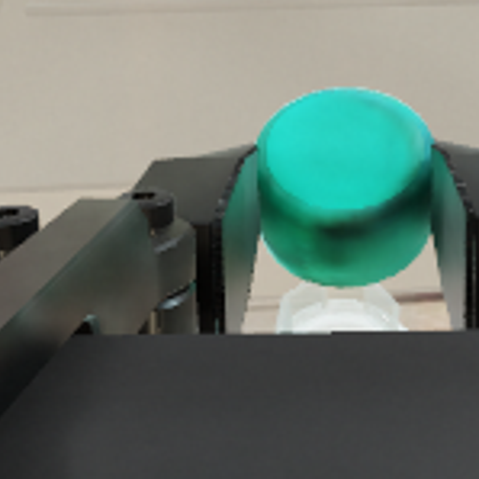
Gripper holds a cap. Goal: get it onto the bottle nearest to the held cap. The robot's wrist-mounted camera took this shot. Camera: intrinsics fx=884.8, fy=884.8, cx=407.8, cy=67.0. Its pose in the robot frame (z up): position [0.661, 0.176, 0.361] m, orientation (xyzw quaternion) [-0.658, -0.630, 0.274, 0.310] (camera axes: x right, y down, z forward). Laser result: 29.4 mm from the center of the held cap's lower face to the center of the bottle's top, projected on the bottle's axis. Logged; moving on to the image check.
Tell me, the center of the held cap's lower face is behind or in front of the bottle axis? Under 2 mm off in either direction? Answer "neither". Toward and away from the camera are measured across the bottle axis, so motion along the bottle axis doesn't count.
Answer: Behind

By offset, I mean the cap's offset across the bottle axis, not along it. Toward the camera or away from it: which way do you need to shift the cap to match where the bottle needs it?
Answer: Toward

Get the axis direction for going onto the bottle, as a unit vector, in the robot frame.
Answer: [0.00, 0.00, -1.00]

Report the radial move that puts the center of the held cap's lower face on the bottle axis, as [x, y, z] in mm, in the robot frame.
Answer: [2.8, -2.1, 0.0]

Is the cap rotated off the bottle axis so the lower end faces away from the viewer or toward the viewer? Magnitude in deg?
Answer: Away, 2°

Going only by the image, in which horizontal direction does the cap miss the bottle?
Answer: Rightward

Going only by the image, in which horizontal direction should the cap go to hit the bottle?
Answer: Leftward

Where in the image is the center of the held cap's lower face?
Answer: (346, 213)

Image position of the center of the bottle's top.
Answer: (338, 322)

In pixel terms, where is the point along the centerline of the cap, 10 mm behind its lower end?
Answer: (346, 177)

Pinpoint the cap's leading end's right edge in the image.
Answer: (433, 210)

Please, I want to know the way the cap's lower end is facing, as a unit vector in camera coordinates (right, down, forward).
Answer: [-0.04, 0.73, 0.68]

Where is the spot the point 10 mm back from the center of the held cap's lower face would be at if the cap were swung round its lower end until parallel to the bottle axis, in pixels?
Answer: (345, 175)

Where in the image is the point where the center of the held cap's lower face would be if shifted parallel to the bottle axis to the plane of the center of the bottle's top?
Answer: (348, 309)
